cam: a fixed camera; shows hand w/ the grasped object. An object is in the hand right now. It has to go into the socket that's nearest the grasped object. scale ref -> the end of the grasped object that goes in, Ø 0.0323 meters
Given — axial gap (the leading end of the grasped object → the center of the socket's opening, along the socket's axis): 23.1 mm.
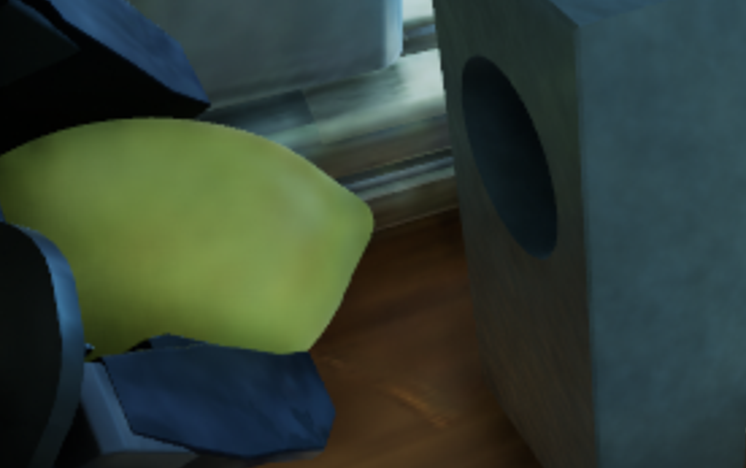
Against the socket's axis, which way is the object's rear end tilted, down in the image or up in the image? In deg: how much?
5° up

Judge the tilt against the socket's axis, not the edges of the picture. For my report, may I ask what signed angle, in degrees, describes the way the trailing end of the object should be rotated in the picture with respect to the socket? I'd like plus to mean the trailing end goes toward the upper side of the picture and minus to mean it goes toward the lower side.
-5°

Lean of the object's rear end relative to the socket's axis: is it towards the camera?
Yes

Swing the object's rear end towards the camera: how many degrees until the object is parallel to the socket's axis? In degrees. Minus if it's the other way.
-11

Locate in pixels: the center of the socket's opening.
(507, 159)

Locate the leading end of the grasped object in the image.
(370, 216)

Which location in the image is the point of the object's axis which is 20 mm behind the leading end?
(235, 251)

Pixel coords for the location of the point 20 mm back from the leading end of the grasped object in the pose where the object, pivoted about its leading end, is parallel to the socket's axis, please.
(233, 264)

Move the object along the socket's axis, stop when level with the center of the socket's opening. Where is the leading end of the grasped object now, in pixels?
(512, 167)

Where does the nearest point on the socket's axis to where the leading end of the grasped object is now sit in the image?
(366, 207)
